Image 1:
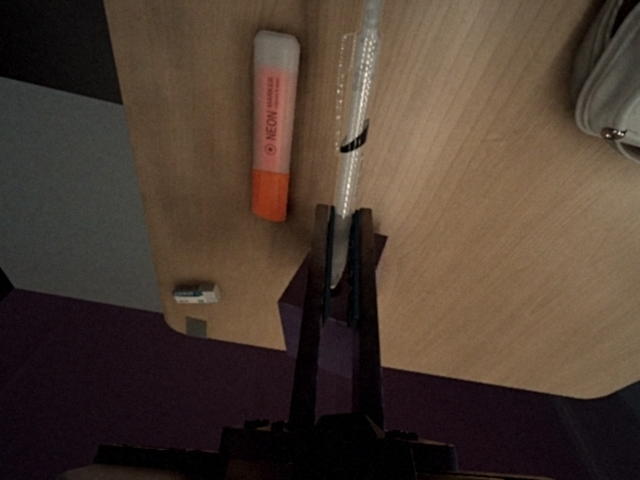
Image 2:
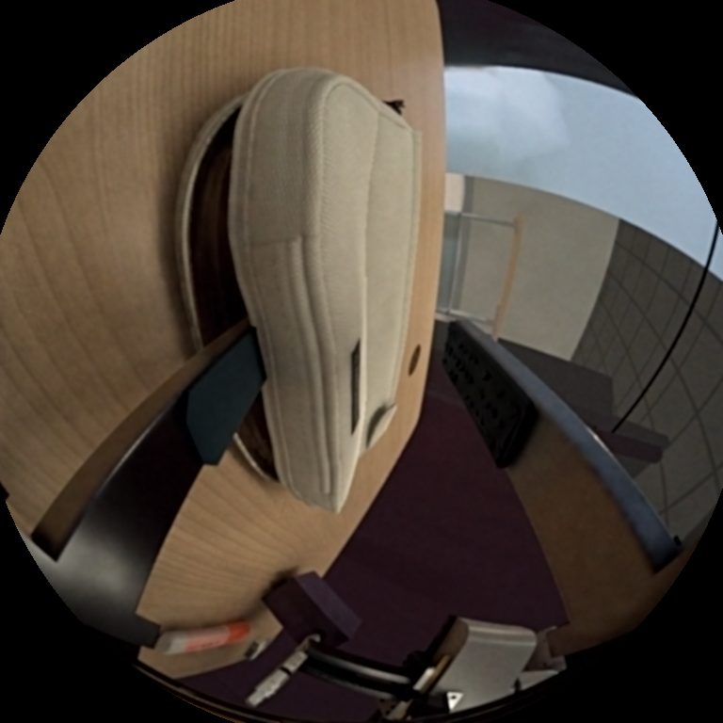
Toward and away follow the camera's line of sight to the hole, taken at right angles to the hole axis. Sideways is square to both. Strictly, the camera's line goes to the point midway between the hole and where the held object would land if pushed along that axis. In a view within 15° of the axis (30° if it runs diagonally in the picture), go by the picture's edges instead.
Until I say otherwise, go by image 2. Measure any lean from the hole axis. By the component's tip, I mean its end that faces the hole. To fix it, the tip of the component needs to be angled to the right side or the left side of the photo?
It needs to be angled to the right side.

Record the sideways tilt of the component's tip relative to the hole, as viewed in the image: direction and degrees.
Left, 2.4°

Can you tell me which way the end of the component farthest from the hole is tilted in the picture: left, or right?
Right

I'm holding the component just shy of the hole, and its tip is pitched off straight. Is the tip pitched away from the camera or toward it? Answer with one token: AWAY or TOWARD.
AWAY

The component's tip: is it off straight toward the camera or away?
Away, by 5.3°.
